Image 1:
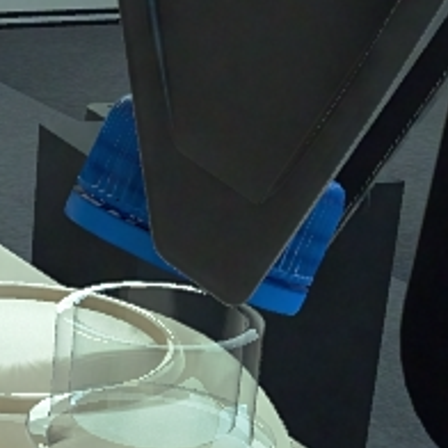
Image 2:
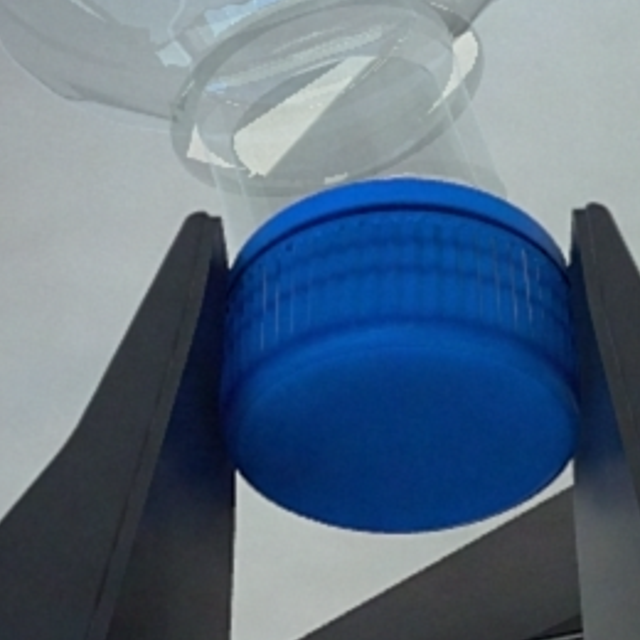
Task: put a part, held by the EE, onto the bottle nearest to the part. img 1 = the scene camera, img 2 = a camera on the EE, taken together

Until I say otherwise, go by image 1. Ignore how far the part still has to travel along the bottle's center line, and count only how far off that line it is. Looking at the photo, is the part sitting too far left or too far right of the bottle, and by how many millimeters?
Too far right, 1.8 mm
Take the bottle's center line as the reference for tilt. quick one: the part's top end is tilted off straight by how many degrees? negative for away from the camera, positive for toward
-11°
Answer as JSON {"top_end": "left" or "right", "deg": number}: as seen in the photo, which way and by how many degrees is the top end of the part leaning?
{"top_end": "right", "deg": 19}
